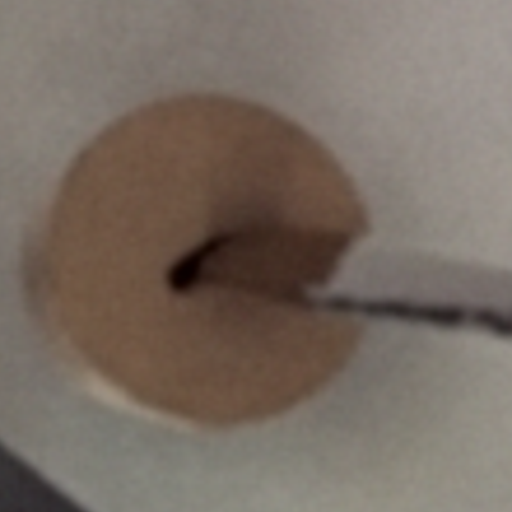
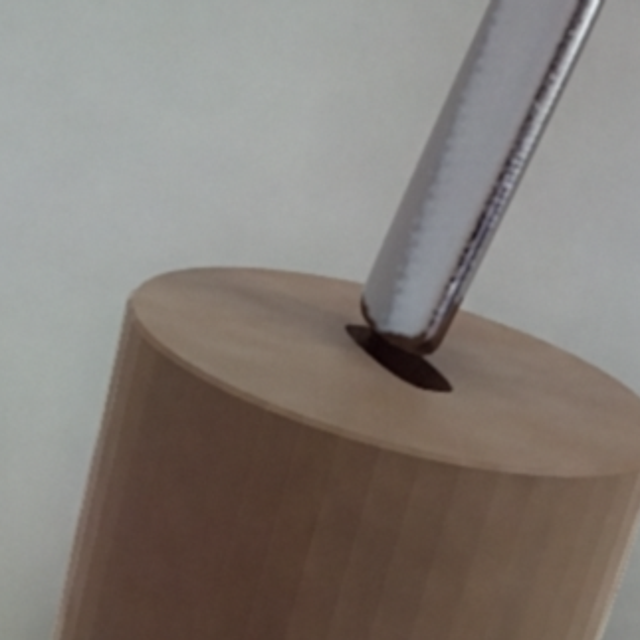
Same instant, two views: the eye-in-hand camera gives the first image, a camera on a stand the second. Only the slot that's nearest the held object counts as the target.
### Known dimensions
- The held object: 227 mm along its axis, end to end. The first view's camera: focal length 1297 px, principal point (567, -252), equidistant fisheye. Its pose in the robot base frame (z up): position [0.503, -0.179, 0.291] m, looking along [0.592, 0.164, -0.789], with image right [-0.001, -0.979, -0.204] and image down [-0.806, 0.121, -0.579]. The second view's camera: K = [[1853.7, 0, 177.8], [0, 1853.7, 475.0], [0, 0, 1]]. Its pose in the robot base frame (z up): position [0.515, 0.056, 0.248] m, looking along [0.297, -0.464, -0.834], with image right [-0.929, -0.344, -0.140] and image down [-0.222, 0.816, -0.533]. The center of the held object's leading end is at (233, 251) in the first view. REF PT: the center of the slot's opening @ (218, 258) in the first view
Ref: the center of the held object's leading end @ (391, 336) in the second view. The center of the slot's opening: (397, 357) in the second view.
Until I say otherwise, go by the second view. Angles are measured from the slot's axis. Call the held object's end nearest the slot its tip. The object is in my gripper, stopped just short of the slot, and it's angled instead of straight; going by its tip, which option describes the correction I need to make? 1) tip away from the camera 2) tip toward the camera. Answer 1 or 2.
1

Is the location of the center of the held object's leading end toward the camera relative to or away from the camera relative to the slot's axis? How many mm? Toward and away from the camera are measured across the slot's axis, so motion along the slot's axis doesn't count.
Away, 2.8 mm

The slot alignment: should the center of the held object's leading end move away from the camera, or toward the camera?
Toward

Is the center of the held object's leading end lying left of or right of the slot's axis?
Left

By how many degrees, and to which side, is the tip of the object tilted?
9° to the left

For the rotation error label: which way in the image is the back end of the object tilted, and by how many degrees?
Right, 9°
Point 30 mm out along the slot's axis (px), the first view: (262, 245)
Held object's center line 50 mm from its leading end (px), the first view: (344, 273)
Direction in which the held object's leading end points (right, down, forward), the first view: [-0.57, 0.27, 0.78]
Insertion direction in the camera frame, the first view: [-0.49, 0.43, 0.76]
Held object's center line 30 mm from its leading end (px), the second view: (499, 99)
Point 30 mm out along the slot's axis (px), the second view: (467, 107)
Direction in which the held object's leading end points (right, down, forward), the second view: [-0.38, 0.88, 0.29]
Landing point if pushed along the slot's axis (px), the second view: (388, 348)
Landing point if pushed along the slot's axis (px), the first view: (231, 252)

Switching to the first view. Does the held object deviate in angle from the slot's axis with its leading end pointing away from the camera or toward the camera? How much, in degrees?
Toward, 2°

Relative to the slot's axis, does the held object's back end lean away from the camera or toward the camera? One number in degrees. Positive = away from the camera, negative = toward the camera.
2
